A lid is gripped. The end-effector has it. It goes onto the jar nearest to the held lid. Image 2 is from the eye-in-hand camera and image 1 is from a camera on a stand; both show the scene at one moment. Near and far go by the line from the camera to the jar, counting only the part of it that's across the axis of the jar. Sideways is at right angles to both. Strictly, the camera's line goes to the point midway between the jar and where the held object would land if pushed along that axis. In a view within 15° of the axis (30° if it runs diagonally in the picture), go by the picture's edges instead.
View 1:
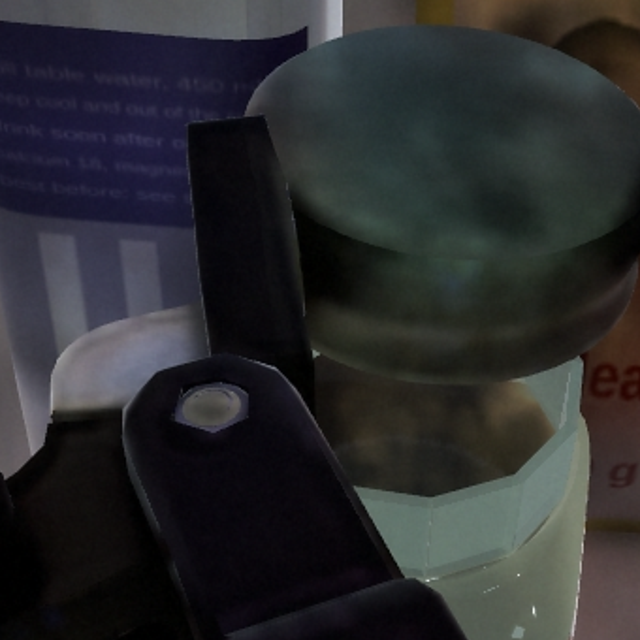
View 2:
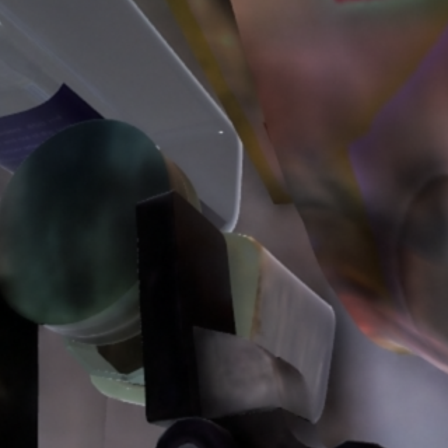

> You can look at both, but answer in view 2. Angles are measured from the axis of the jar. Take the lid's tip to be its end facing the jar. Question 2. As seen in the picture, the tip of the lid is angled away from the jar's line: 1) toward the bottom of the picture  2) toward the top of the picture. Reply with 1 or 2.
1

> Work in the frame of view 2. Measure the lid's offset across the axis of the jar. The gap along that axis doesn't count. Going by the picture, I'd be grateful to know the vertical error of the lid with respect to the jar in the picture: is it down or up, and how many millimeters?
Up, 9 mm
